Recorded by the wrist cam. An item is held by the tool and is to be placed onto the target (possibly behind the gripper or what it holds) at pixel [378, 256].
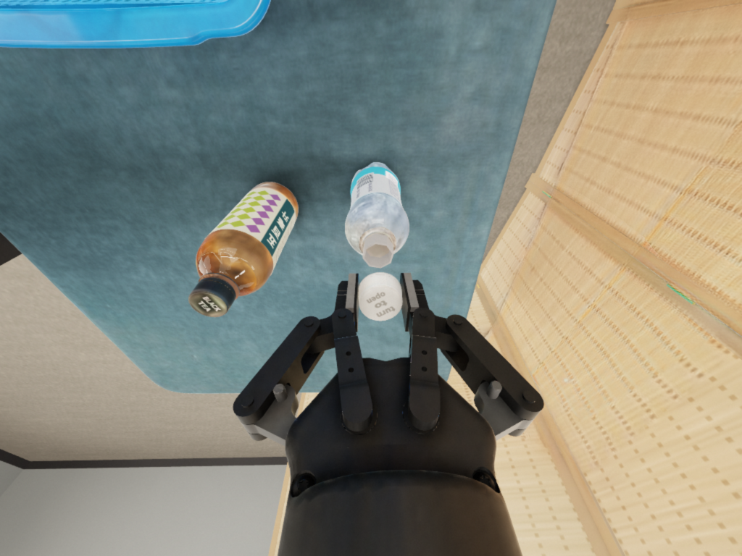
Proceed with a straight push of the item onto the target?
Not yet. Swing the item's rear end 10° to the far side, pivoting on its leading end. Move the item 6 mm to the near side. Then guide it straight on.

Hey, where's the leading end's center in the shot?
[379, 291]

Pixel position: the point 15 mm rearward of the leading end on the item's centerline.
[380, 302]

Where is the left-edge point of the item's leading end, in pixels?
[358, 292]

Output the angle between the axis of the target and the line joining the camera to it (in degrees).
34°

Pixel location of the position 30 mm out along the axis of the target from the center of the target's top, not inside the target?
[379, 279]

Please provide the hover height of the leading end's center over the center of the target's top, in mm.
36 mm

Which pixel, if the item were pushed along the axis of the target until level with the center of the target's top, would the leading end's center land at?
[378, 261]

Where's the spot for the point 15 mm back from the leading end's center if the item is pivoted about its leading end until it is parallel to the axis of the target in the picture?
[380, 305]

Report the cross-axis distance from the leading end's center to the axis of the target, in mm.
6 mm
